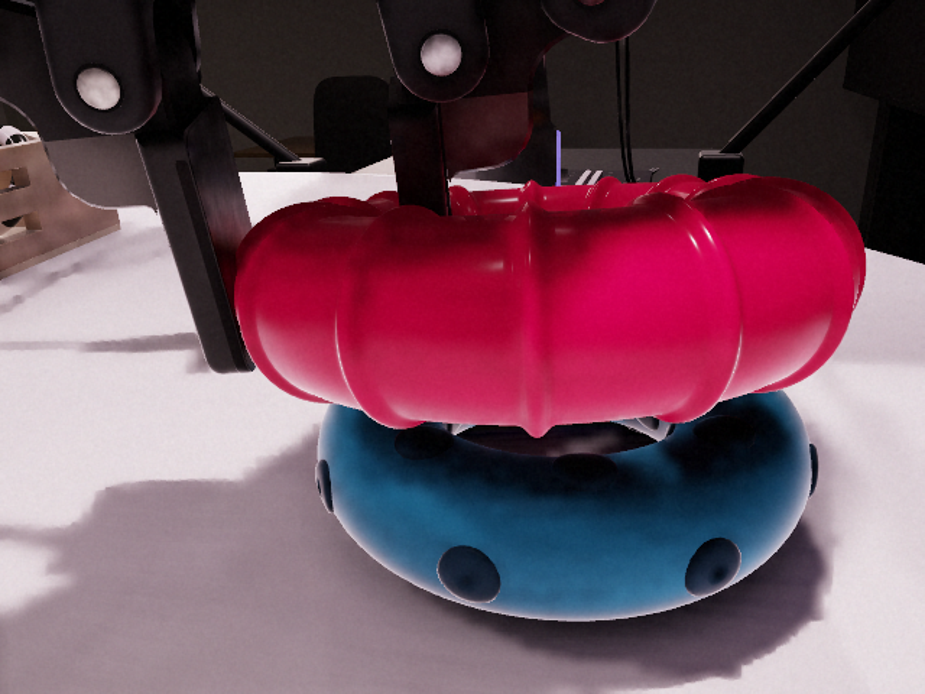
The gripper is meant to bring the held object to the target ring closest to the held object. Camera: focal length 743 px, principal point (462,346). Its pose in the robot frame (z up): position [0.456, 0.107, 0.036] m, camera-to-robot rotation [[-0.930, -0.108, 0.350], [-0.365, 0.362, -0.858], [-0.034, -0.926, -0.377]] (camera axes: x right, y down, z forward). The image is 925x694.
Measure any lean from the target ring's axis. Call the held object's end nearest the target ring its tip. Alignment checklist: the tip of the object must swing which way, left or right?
left

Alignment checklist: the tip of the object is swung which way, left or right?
right

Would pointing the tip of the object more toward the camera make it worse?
Yes

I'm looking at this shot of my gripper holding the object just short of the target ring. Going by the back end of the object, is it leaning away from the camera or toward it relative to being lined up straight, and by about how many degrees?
Away from the camera, 8°

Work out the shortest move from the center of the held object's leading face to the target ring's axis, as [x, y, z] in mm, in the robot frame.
[1.7, -20.3, 0.0]

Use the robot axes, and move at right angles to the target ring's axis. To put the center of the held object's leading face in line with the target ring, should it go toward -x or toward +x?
+x

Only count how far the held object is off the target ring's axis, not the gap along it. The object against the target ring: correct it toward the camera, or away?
away

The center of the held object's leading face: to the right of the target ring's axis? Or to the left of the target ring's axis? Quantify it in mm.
3.7 mm left

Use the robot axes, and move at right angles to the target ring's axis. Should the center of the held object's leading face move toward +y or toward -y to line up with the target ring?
-y

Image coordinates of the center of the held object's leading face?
(536,356)

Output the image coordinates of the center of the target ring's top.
(556,369)

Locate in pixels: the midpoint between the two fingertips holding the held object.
(341,331)

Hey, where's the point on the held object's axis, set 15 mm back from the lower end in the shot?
(533,266)

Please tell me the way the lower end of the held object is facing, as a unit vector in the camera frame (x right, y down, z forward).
[0.06, 0.97, 0.24]

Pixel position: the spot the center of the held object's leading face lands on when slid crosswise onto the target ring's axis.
(557,315)

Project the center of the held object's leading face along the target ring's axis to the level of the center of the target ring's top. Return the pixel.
(536,417)

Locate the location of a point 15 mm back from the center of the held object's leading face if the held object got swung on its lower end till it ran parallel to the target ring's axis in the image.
(536,268)
